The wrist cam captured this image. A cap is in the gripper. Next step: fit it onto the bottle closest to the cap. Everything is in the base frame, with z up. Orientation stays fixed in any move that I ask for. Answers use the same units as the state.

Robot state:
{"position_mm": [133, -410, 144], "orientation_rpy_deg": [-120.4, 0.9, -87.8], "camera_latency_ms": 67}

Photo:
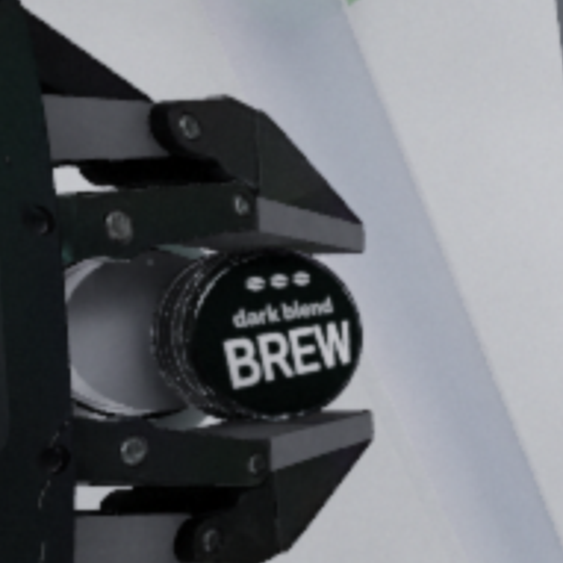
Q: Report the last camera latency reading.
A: 67 ms

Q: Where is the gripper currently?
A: [133, -410, 144]
